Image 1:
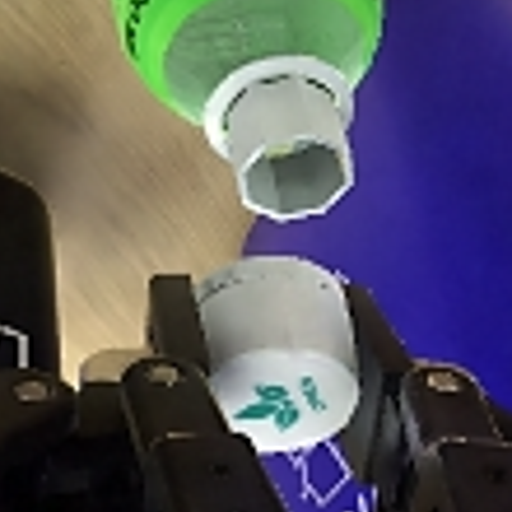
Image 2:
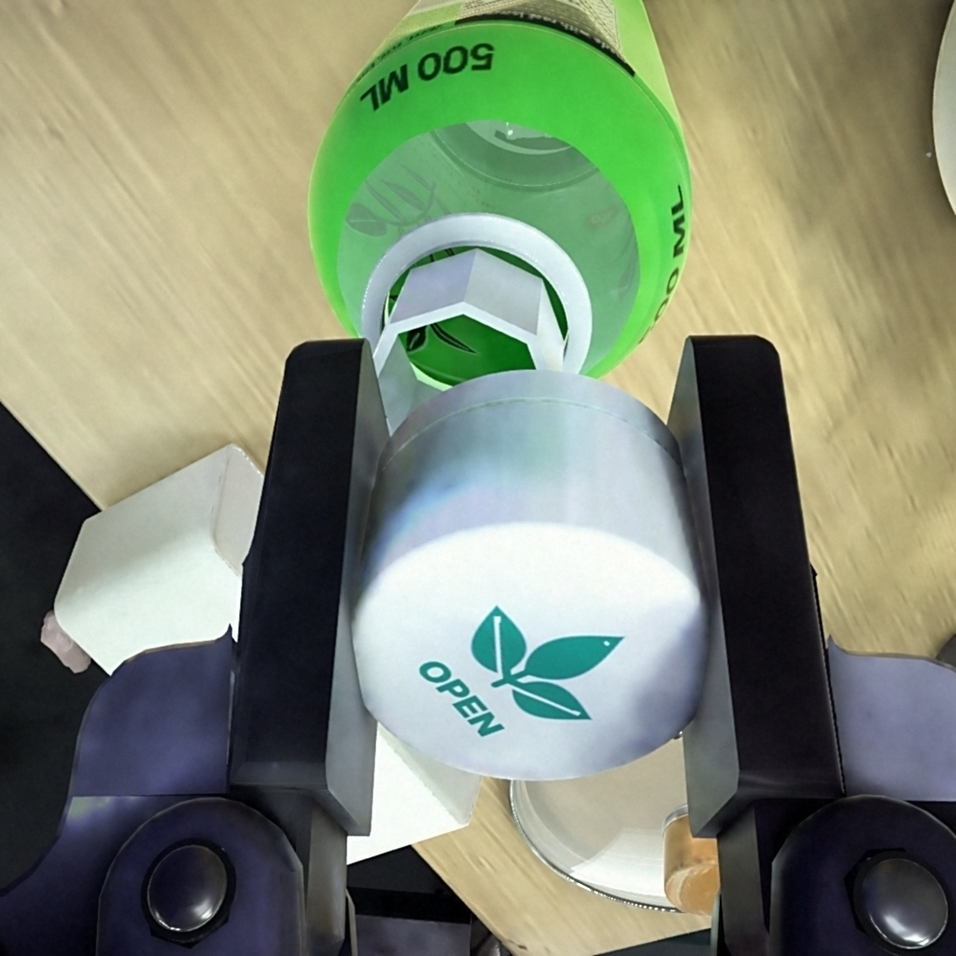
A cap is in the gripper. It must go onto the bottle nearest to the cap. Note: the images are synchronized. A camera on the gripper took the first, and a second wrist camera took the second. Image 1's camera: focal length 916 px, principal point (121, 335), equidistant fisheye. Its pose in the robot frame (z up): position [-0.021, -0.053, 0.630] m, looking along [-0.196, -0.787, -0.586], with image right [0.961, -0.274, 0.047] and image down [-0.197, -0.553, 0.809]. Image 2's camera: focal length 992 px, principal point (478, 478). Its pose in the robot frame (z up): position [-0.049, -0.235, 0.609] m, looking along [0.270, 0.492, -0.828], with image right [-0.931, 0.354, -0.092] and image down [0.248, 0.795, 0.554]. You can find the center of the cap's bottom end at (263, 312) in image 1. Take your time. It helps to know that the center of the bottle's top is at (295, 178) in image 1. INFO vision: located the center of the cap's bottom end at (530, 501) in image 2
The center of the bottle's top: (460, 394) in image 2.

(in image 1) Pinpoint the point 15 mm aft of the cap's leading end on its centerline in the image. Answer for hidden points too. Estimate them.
(272, 379)
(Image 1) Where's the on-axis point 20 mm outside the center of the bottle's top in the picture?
(314, 255)
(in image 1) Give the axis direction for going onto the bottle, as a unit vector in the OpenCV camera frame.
[-0.05, -0.81, 0.59]
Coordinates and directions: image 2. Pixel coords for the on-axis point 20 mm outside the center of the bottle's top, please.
(440, 486)
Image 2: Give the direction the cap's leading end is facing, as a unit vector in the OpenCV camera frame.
[0.04, -0.62, 0.79]
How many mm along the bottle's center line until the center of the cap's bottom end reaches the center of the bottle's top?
29.5 mm
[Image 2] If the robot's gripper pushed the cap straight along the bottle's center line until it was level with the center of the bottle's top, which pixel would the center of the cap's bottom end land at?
(542, 359)
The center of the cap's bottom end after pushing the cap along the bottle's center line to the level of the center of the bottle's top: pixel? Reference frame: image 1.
(242, 195)
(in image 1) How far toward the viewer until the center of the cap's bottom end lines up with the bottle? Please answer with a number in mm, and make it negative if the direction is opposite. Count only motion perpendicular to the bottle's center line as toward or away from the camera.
1.5
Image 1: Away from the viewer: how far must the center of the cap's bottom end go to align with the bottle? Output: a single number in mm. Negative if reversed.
-1.5
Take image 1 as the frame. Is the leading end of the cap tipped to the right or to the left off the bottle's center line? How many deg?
1° right
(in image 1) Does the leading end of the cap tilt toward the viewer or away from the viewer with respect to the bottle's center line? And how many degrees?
5° away
